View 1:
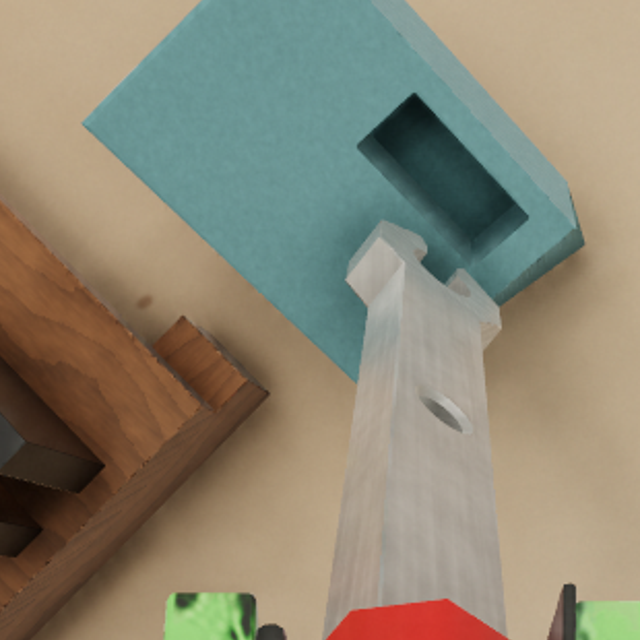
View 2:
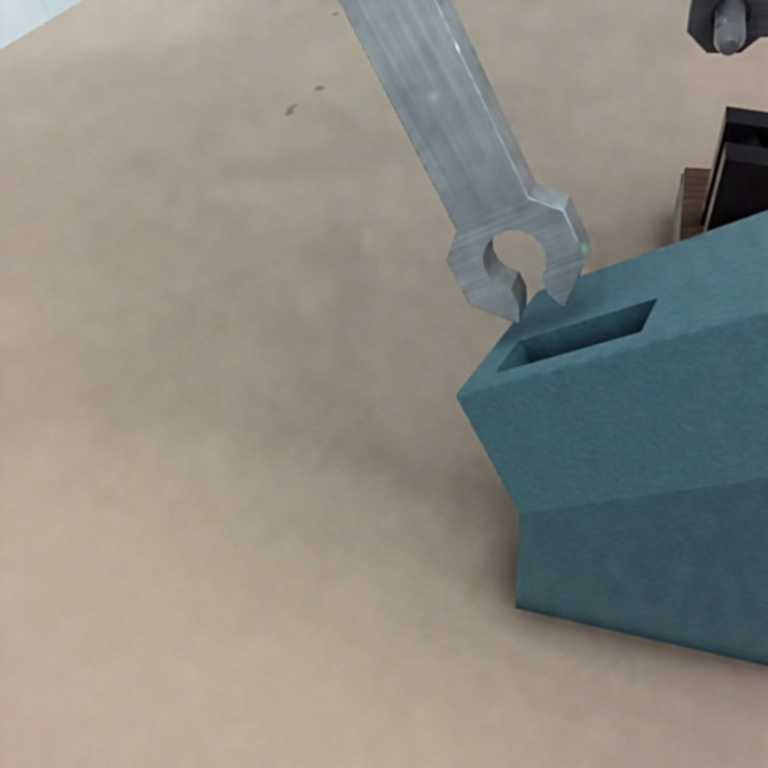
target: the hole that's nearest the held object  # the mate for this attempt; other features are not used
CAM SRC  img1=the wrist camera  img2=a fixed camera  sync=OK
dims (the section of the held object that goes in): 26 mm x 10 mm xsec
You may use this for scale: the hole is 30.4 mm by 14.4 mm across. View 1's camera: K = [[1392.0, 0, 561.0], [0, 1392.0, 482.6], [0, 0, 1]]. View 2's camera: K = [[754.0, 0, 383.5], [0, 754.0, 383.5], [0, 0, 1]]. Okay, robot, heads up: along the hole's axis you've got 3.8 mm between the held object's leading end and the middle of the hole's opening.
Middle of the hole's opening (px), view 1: (444,182)
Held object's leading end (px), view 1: (425,273)
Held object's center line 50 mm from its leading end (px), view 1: (423,370)
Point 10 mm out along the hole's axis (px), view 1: (443,199)
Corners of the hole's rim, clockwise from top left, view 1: (354,146), (414,91), (530,217), (472,268)
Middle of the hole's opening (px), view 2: (573,337)
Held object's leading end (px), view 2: (544,305)
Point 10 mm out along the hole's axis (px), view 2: (551,291)
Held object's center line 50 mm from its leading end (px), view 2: (435,81)
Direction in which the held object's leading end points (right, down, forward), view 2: [0.48, 0.82, 0.32]
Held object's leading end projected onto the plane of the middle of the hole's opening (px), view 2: (552,321)
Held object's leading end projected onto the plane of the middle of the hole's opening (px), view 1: (425,265)
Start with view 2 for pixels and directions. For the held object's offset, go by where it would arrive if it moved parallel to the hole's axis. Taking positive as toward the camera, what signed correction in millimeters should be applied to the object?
+15.9 mm
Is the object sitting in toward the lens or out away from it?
out
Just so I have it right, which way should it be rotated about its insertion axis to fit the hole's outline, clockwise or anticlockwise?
Clockwise
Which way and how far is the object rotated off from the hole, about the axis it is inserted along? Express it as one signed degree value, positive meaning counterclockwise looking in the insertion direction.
+9°
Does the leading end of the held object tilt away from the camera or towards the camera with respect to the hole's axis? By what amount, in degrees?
Away, 4°
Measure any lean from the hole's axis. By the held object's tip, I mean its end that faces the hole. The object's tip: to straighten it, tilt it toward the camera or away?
Toward, by 4°.
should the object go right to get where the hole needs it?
yes
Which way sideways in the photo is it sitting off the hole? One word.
left
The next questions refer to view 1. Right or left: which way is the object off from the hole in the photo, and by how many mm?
Left, 2.1 mm
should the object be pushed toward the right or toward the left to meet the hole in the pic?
toward the right
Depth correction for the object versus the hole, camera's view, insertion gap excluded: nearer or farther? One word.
nearer
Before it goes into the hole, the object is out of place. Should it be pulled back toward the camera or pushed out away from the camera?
Pulled back
